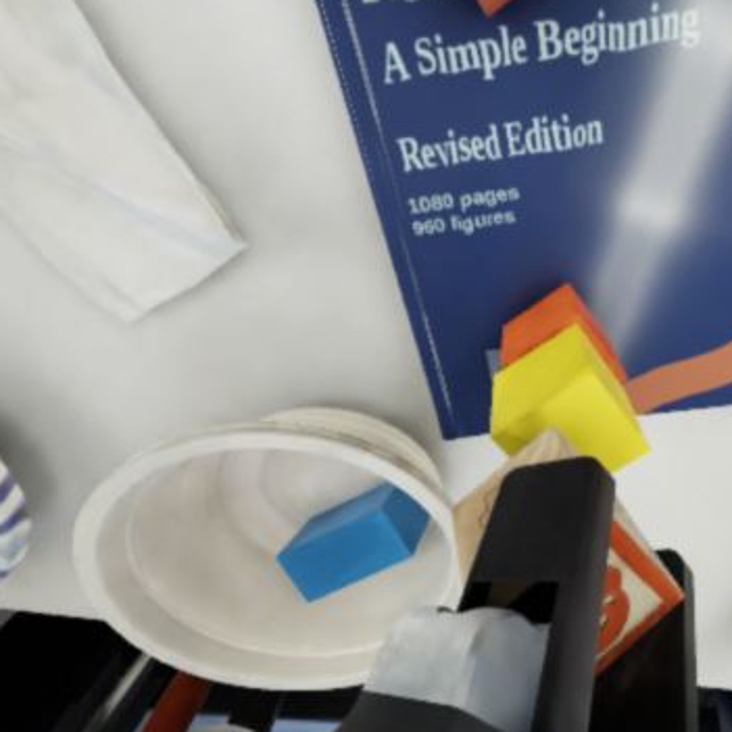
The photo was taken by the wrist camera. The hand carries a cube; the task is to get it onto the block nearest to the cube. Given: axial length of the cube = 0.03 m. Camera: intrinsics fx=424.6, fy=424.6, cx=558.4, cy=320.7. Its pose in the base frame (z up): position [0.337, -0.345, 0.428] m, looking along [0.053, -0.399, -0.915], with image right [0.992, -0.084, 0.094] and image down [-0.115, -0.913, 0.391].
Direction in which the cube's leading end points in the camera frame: [-0.32, -0.29, 0.90]
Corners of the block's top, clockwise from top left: (487, 437), (594, 371), (653, 452), (554, 508)
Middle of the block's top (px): (573, 445)
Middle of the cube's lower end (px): (538, 501)
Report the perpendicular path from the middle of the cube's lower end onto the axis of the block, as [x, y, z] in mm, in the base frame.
[10.1, 7.4, 0.0]
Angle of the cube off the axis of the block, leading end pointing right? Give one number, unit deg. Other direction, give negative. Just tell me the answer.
-14
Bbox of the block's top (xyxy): [487, 371, 653, 508]
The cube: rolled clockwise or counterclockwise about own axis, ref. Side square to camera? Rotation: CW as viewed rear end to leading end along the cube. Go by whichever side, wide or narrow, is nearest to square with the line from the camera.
Counterclockwise
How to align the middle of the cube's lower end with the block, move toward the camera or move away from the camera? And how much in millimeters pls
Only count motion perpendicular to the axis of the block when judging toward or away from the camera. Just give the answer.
7.3 mm toward
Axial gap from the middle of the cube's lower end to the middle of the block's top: 9.2 mm
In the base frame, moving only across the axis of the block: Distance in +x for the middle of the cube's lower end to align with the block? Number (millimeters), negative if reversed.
10.1
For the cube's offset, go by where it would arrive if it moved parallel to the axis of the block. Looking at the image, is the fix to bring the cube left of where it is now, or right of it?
The fix is to bring it right.
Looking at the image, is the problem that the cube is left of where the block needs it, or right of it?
It's left of it.
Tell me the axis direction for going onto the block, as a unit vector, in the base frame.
[0.00, 0.00, -1.00]
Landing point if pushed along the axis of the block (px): (536, 473)
